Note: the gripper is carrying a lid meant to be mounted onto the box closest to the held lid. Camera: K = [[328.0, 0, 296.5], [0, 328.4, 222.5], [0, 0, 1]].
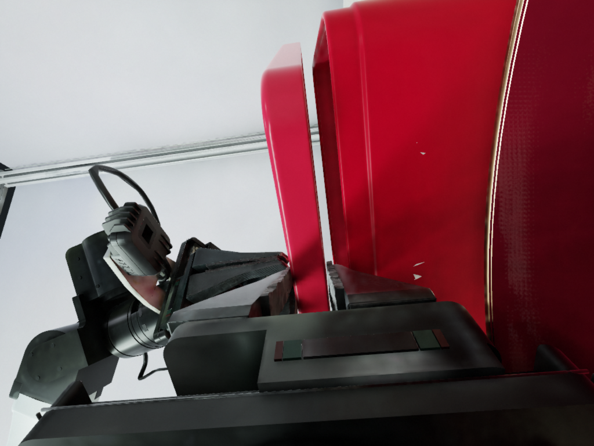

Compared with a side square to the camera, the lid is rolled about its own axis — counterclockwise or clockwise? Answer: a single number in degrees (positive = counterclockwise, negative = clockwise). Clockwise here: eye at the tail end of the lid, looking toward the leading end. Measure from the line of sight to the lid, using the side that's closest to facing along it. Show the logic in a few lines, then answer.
Across its leading end, its midline runs from (300, 48) to (329, 298)
Square to the camera, that would run from (302, 62) to (332, 331)
So it's rolled about 28° clockwise
Answer: -28
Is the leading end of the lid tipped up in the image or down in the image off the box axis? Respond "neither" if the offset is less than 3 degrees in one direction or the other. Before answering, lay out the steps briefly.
Leading end at (318, 200)
10 mm back along its center line: (303, 202)
If it were straight, that would be at (303, 202)
The difference has a component of 0.1 px up in the image
At about 1.46 px/mm, that's 0.1 / 1.46 = 0.1 mm
Its tail end leans asin(0.1 / 10) = 1° that way, so its leading end points down in the image
Answer: neither
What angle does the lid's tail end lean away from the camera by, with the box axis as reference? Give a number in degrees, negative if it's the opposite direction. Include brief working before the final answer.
If it were straight, the lid would be seen about 90° from end-on
It's seen about 90° from end-on
Its tail end leans 90 - 90 = 0°
Answer: 0
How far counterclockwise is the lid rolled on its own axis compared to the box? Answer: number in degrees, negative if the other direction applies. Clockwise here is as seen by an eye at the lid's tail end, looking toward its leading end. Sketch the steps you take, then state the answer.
Across its leading end, its midline runs from (300, 48) to (329, 298)
Matched to the box, that would run from (301, 50) to (330, 314)
So it's rolled about 12° clockwise
Answer: -12
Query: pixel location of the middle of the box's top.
(331, 199)
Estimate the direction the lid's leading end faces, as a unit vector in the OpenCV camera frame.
[0.99, -0.11, -0.07]
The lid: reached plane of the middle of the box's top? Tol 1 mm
No
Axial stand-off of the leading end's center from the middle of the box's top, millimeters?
8.5 mm
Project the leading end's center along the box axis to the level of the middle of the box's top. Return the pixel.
(330, 198)
